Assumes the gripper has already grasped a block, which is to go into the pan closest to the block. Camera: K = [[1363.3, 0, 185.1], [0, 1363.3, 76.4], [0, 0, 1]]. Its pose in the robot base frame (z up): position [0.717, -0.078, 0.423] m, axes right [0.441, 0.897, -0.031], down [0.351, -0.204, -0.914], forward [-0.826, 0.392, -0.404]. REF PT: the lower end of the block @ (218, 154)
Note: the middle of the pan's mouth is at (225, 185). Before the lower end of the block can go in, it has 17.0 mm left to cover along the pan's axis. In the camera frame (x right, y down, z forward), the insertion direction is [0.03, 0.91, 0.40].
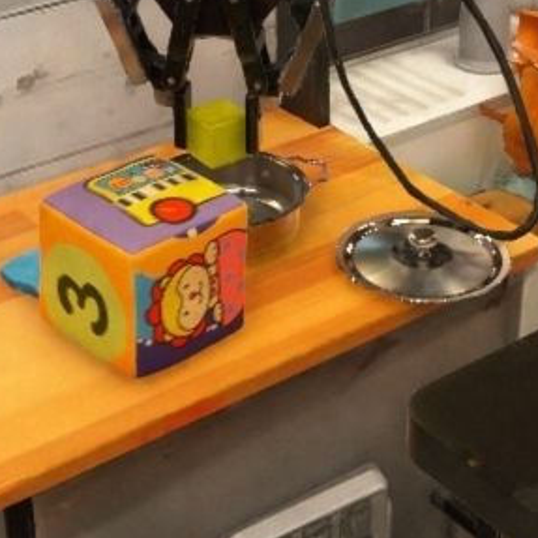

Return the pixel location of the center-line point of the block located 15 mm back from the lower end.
(217, 132)
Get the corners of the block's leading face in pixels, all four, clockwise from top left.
(185, 152), (224, 139), (251, 157), (212, 171)
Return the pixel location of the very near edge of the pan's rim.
(226, 225)
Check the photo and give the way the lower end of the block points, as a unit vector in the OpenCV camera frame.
[0.03, 0.91, 0.42]
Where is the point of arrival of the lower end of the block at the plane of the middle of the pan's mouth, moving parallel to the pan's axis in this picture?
(219, 179)
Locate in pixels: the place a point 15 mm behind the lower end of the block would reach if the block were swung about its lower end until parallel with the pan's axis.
(217, 132)
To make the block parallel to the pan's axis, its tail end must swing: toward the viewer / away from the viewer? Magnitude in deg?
away, 1.2°
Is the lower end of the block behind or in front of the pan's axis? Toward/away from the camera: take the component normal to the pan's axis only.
behind
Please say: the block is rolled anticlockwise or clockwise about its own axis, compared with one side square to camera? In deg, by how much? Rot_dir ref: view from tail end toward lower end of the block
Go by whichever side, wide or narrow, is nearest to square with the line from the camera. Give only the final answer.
anticlockwise, 33.7°
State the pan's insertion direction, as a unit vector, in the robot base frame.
[0.00, 0.00, -1.00]
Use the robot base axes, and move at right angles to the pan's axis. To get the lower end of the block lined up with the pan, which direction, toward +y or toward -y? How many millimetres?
+y, 0.1 mm
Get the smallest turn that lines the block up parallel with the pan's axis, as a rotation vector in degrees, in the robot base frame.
[-1, -1, 0]
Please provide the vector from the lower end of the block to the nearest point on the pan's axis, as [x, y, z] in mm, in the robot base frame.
[8.3, 0.1, 0.0]
